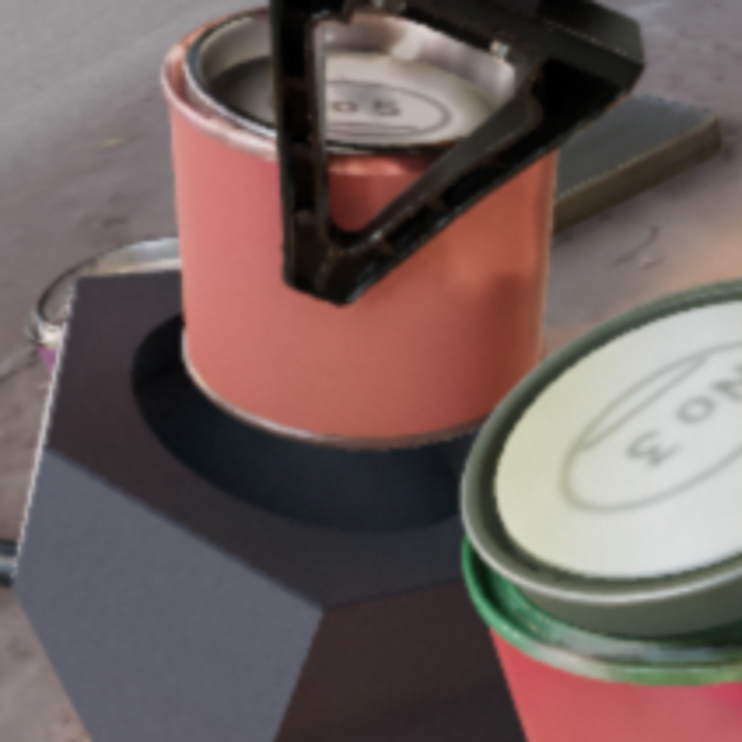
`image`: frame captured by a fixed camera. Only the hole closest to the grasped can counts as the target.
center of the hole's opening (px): (316, 408)
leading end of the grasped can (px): (364, 345)
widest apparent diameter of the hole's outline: 376 px
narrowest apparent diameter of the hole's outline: 206 px
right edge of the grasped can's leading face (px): (544, 365)
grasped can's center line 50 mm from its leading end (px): (368, 138)
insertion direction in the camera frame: [-0.29, 0.76, 0.58]
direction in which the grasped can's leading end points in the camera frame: [-0.03, 0.80, 0.60]
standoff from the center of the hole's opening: 19.7 mm
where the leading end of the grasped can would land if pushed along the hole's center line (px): (339, 414)

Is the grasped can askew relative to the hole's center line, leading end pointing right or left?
right

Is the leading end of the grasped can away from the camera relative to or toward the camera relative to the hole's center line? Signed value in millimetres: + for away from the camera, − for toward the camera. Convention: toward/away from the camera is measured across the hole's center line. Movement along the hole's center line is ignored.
1.0

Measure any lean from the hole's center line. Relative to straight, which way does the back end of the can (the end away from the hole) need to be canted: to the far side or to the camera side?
Far side

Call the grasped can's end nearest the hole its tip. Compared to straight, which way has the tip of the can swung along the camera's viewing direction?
Away from the camera
